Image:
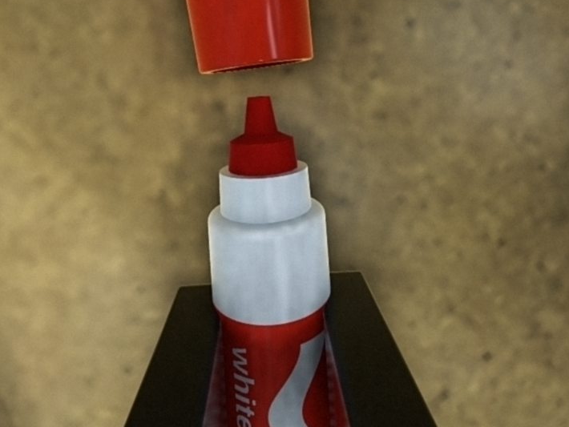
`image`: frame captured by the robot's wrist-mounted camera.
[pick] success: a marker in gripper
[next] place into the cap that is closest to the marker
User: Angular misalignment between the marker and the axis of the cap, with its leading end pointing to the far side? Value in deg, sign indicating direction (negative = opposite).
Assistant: +1
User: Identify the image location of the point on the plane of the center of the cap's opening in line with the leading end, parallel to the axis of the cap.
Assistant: (254, 66)
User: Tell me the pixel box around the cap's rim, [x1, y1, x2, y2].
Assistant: [210, 59, 302, 72]
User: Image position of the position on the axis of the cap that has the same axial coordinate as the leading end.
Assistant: (260, 95)
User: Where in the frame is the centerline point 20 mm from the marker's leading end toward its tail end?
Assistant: (268, 237)
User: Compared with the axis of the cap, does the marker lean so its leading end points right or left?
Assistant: Right
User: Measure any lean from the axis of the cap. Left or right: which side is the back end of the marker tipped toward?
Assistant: Left
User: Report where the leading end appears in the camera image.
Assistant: (258, 96)
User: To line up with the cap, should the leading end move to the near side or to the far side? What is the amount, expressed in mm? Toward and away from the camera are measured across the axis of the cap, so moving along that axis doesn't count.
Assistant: Unclear from this view: somewhere between 1.0 mm to the near side and 15.0 mm to the far side. I'd look again from closer, or from another side.
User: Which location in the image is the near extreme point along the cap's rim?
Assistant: (256, 64)
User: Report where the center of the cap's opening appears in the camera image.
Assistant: (256, 66)
